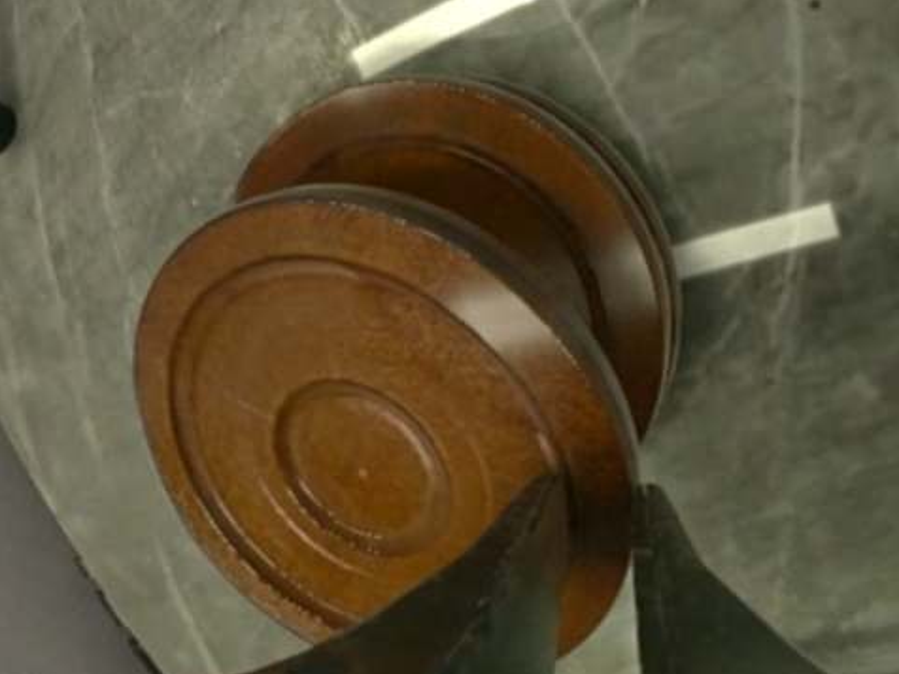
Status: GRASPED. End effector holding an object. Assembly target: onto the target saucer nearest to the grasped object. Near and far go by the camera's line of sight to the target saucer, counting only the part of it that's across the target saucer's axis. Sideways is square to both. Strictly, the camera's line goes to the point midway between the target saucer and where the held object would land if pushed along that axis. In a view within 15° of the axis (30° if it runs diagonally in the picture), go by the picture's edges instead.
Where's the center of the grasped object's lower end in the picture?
(375, 451)
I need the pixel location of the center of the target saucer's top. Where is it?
(416, 331)
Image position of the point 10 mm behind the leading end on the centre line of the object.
(352, 477)
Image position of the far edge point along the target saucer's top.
(300, 458)
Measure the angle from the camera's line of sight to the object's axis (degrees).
43°
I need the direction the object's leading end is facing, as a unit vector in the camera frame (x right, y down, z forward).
[0.20, -0.42, 0.89]
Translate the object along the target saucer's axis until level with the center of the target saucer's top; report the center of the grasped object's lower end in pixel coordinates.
(429, 390)
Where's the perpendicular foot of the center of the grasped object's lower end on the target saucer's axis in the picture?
(357, 386)
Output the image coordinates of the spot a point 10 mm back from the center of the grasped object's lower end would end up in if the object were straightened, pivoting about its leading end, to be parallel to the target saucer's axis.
(352, 477)
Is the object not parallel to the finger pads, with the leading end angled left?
no
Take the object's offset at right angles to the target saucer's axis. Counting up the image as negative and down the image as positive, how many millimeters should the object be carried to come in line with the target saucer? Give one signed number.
-11.5 mm
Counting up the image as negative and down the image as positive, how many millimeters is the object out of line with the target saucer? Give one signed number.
+11.5 mm
